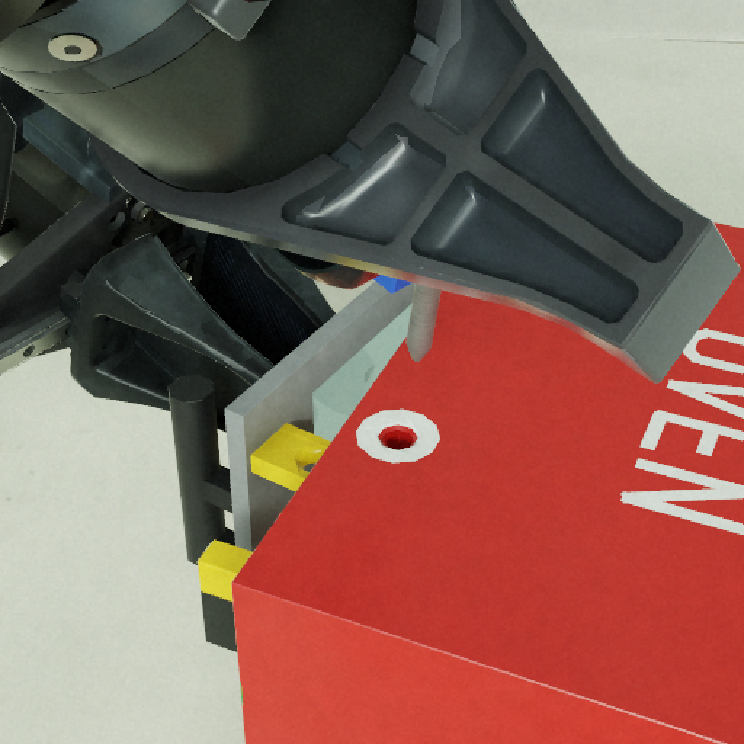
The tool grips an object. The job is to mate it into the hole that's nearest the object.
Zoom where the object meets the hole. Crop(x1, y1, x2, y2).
crop(220, 150, 550, 480)
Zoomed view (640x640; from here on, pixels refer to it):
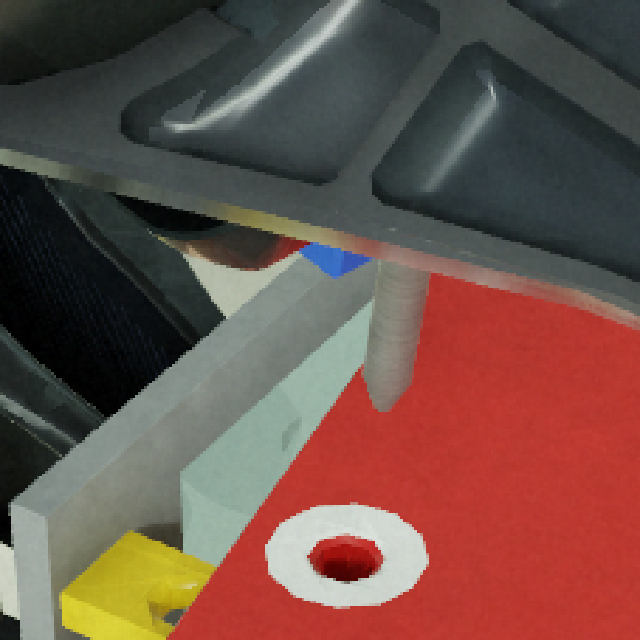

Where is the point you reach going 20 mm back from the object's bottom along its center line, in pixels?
(403, 279)

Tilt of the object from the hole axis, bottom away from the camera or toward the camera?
away

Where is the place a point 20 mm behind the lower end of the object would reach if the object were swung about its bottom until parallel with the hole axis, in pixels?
(386, 266)

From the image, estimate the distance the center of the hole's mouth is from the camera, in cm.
32.2 cm

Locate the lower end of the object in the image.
(382, 407)

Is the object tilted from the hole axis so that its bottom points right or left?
left

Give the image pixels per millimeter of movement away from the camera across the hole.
5.1

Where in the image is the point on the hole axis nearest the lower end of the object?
(349, 396)

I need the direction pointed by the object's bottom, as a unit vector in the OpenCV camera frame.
[-0.10, 0.72, 0.68]

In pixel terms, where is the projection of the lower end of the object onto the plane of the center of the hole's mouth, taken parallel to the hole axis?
(377, 565)

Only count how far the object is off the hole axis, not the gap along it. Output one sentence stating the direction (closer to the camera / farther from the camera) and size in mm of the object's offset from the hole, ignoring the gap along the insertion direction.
The object is 2 mm closer to the camera.

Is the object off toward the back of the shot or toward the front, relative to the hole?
Toward the front

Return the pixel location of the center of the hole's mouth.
(346, 554)
